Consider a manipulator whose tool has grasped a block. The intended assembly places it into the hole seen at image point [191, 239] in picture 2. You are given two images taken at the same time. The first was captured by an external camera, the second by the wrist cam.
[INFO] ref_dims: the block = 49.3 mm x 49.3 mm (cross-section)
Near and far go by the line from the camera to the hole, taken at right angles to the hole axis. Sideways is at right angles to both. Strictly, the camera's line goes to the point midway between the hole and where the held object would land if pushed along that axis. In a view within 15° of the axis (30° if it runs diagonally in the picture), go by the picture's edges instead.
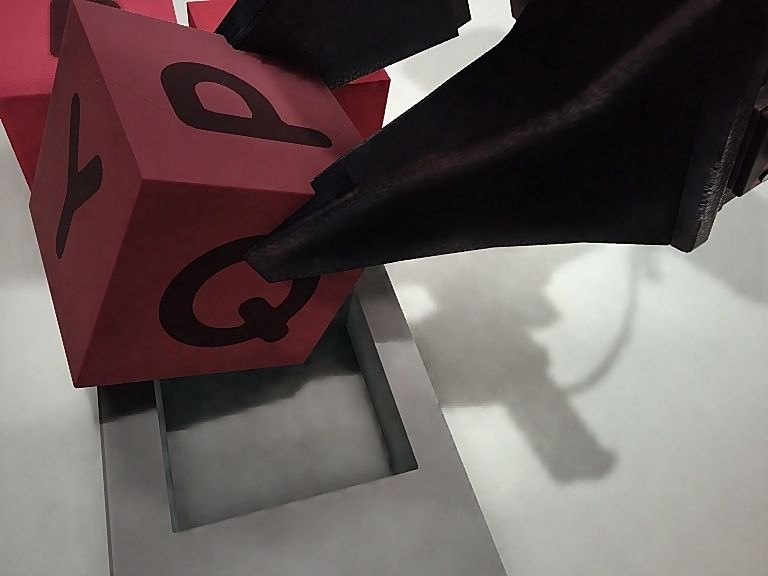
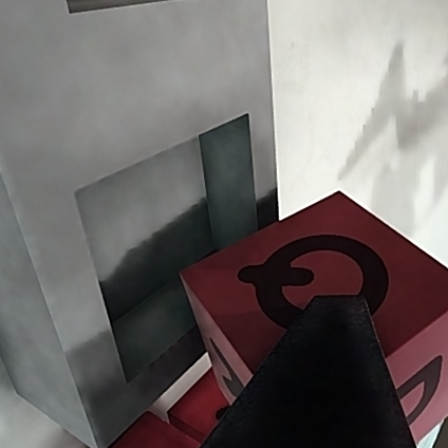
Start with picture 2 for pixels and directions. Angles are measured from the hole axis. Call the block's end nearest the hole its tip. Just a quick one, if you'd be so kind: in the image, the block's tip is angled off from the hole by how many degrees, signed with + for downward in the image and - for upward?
-19°
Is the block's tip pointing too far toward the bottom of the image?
No
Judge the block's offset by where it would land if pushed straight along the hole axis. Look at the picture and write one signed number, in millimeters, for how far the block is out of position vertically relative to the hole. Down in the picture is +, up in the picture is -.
+4 mm
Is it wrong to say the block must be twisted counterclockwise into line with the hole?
Yes
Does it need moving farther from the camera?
No.
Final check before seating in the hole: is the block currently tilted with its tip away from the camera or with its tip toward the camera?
It is tilted with its tip 13° away from the camera.
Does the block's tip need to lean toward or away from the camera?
It needs to lean toward the camera.
